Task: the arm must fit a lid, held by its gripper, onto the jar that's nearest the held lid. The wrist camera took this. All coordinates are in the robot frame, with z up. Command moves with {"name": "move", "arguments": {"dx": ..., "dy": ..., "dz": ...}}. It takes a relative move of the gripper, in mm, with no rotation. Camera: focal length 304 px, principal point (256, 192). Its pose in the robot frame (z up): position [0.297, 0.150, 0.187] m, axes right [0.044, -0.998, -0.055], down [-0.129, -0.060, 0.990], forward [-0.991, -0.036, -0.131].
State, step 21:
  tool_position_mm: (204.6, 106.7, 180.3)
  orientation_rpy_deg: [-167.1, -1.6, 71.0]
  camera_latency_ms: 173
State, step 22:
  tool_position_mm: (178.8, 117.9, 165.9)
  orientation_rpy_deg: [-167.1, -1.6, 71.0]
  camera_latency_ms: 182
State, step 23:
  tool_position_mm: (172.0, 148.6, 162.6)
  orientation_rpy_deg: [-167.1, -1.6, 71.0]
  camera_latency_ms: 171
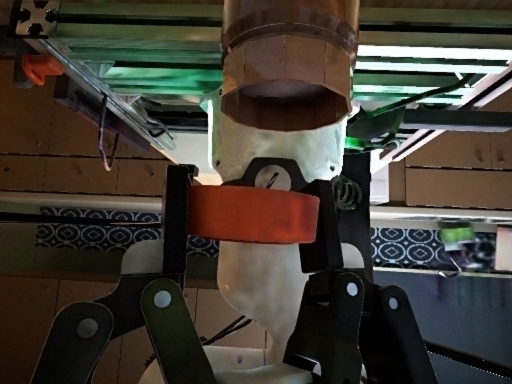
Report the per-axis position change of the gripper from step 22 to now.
(-6.8, 30.7, -3.3)

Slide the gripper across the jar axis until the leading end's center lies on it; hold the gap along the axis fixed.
{"name": "move", "arguments": {"dx": 13.2, "dy": -11.4, "dz": 0.0}}
